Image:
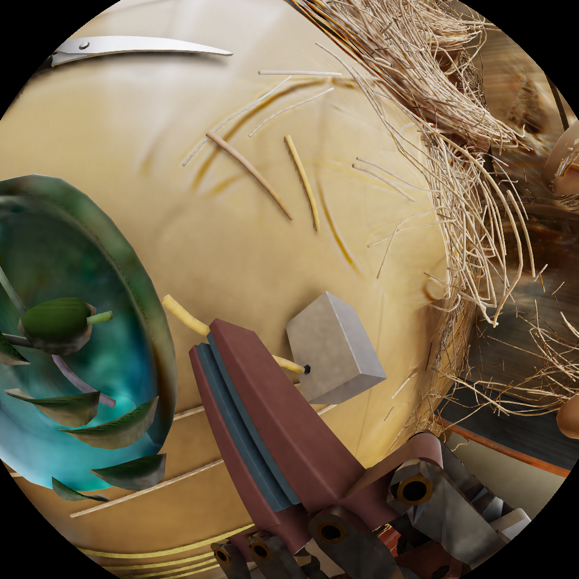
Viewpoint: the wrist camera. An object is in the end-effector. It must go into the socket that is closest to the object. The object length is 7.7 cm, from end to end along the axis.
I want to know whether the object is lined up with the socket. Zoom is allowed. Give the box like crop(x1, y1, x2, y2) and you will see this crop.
crop(230, 310, 330, 410)
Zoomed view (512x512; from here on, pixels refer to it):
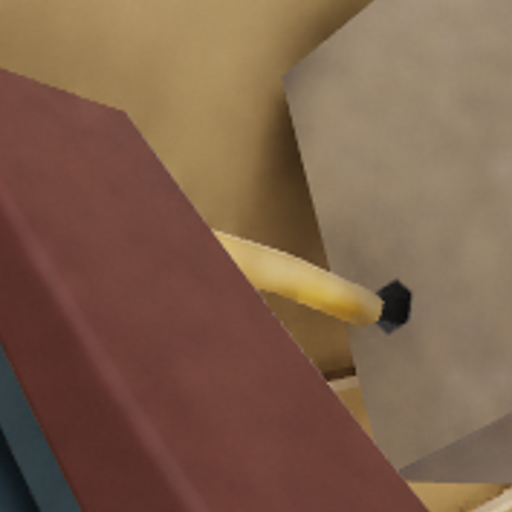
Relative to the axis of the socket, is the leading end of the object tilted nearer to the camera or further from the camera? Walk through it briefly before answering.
If it were straight, the object would be seen about 44° from end-on
It's seen about 40° from end-on
Its back end leans 44 - 40 = 4° nearer to the camera, so its leading end points further from the camera
Answer: further
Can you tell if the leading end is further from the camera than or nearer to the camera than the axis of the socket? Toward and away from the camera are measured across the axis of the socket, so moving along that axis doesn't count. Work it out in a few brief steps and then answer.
Leading end at [369, 310], socket at [392, 306]
Gap along the axis ≈ 0.4 mm
Pushed straight in, it lands at [371, 310]
Its miss has a component of 19.7 px further from the camera
Scale that way ≈ 7.26 px/mm
Offset = 19.7 / 7.26 = 2.7 mm
Answer: further
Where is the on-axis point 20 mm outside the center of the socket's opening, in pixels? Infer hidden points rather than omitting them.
[242, 273]
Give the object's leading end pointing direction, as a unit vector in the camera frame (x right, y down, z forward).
[0.63, 0.48, 0.61]
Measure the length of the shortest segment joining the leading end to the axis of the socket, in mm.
2.8
